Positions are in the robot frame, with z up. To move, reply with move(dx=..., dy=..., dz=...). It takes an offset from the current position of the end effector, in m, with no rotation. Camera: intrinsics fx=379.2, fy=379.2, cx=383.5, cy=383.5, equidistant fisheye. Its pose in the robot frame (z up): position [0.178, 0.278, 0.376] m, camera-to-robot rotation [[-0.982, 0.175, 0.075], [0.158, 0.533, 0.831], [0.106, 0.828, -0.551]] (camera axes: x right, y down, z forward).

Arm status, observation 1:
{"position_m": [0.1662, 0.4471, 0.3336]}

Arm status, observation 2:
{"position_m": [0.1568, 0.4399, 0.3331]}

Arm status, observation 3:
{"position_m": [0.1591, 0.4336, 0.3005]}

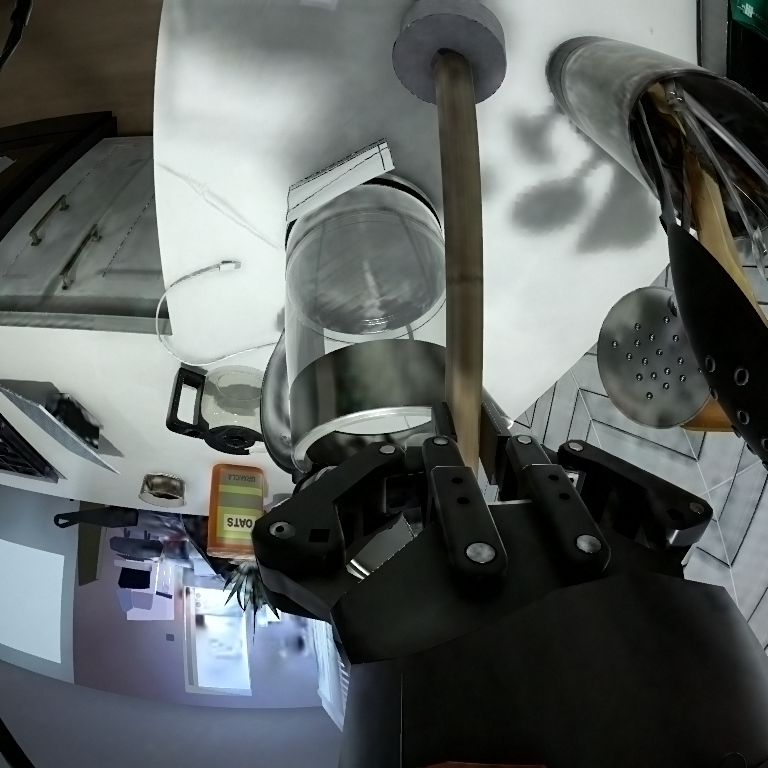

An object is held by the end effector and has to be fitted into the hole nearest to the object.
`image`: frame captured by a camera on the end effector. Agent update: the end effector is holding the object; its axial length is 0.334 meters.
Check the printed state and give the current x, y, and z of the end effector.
[0.1591, 0.4336, 0.3005]

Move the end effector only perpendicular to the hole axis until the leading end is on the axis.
move(dx=0.0022, dy=0.0019, dz=-0.0013)
